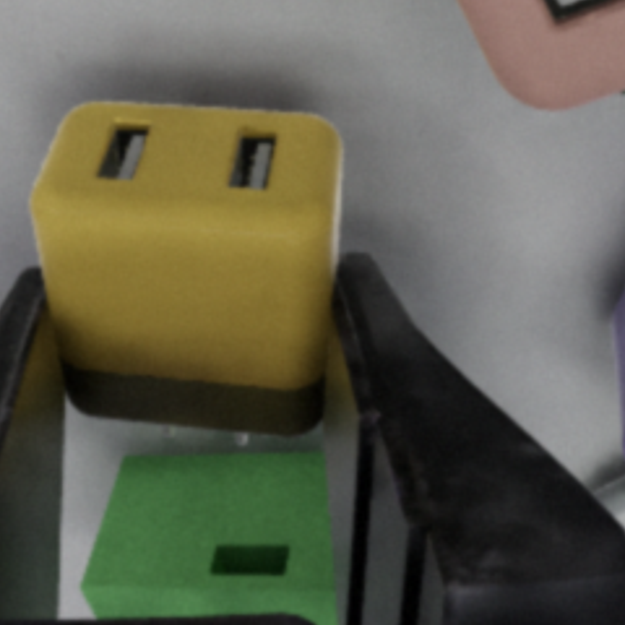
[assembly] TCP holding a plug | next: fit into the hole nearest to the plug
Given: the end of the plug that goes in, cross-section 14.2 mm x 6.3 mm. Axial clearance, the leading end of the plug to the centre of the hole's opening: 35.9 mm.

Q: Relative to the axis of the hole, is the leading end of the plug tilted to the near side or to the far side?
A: Far side

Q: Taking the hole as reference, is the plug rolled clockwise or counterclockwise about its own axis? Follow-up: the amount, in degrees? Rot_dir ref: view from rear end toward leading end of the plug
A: Counterclockwise, 1°

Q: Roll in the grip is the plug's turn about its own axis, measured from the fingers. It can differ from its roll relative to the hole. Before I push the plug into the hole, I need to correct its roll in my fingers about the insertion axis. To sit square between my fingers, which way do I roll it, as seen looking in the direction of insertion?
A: Counterclockwise

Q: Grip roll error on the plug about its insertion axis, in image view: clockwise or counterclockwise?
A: clockwise

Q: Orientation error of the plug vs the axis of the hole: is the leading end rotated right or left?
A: Left

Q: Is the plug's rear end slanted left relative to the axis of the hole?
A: No

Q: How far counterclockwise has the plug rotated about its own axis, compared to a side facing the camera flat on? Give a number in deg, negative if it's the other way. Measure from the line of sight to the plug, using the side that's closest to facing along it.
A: -13

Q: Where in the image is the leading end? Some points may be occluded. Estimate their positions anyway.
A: (206, 433)

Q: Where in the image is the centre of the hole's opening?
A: (249, 560)

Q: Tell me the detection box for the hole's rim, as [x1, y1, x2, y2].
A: [208, 545, 290, 575]

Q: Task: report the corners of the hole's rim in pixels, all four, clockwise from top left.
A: (216, 545), (290, 545), (284, 575), (208, 574)

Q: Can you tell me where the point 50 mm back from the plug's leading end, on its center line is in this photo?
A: (192, 216)

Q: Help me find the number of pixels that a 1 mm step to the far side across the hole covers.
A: 3.9

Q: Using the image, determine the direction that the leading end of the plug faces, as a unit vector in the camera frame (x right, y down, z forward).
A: [0.07, 0.72, 0.69]

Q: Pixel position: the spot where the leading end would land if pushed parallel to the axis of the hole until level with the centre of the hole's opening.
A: (249, 559)

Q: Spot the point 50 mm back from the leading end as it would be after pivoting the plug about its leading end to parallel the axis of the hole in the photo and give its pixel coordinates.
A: (127, 199)
